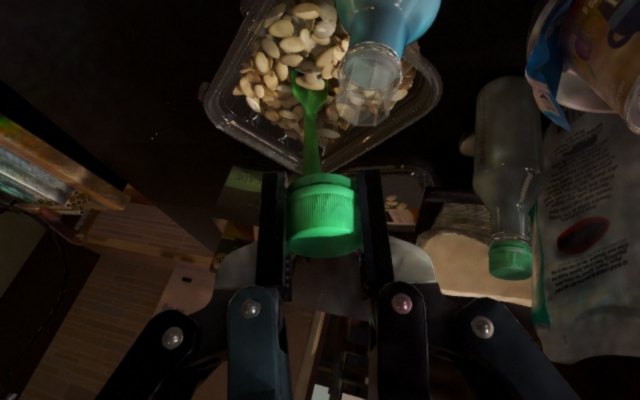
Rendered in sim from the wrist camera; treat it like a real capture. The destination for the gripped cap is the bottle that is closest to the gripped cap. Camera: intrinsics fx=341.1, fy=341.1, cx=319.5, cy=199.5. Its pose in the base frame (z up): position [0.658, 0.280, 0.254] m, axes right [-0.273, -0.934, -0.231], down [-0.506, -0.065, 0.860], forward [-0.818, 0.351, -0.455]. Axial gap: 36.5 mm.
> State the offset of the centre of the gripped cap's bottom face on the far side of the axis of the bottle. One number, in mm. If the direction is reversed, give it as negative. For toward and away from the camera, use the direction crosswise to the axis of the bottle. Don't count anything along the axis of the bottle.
+4.5
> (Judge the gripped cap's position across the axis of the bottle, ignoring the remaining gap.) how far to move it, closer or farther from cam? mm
closer, 4.5 mm
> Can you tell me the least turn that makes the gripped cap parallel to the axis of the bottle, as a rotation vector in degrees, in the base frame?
[-15, 3, 0]
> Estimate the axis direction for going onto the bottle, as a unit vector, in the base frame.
[0.00, 0.00, -1.00]
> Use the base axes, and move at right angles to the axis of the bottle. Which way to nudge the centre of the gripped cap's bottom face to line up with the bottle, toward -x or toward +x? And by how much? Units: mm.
+x, 1.9 mm
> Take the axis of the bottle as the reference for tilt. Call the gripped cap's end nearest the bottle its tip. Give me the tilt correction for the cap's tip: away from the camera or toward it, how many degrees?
Toward the camera, 2.7°
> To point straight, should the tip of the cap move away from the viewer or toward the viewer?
toward
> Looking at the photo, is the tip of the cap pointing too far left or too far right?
It's pointing too far left.
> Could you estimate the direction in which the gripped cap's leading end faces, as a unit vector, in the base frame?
[0.05, 0.25, -0.97]
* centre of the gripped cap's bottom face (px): (322, 193)
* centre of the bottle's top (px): (361, 108)
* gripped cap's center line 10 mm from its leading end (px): (323, 219)
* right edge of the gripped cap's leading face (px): (358, 194)
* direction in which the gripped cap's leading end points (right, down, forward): [-0.03, -0.87, 0.49]
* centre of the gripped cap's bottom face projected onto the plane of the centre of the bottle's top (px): (344, 112)
